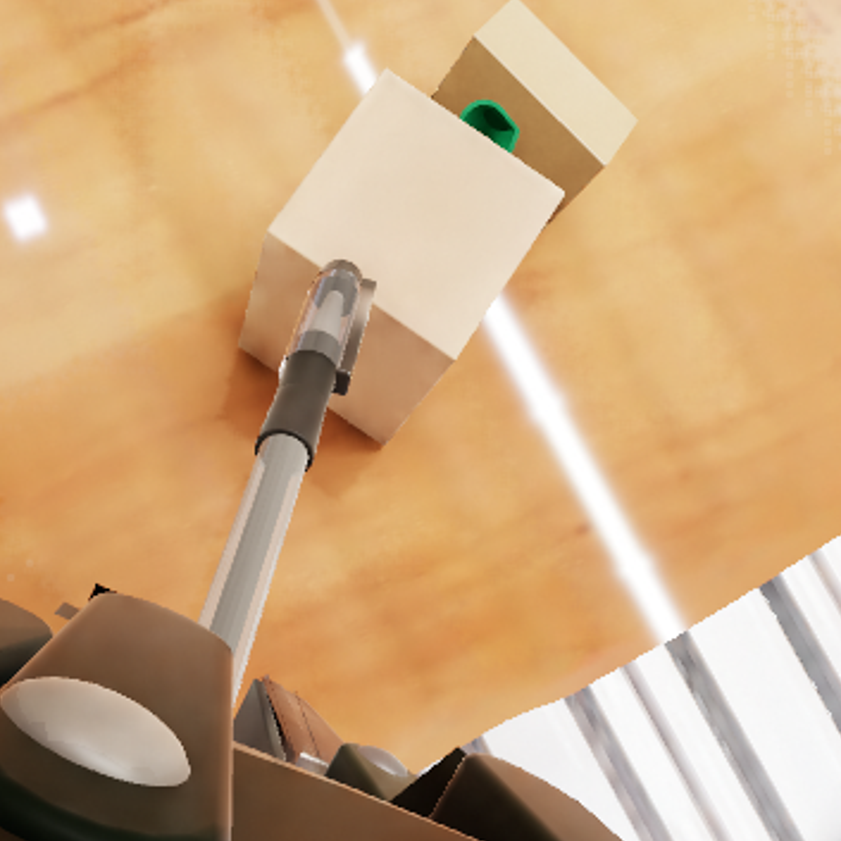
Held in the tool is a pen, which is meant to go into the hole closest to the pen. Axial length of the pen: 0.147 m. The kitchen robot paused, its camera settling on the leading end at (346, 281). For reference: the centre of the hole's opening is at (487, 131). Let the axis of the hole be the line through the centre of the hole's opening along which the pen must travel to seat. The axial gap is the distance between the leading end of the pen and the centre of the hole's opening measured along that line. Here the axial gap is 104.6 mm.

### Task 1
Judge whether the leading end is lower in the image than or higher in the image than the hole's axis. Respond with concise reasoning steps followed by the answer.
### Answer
Leading end at (346, 281), hole at (487, 131)
Gap along the axis ≈ 104.6 mm
Pushed straight in, it lands at (503, 108)
Its miss has a component of 26.8 px up in the image
Scale that way ≈ 3.65 px/mm
Offset = 26.8 / 3.65 = 7.3 mm
=> higher
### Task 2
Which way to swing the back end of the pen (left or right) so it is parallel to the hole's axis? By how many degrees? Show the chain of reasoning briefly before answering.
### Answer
Leading end at (346, 281)
50 mm back along its center line: (306, 405)
If it were straight, that would be at (238, 400)
The difference has a component of 66.1 px right
At about 4.57 px/mm, that's 66.1 / 4.57 = 14.5 mm
Its back end leans asin(14.5 / 50) = 17° that way, so its leading end points left
=> left, 17°
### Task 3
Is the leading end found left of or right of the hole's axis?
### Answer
right
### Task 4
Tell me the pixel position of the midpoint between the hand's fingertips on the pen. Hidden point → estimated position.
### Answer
(193, 706)
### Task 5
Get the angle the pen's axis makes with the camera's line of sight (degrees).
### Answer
29°
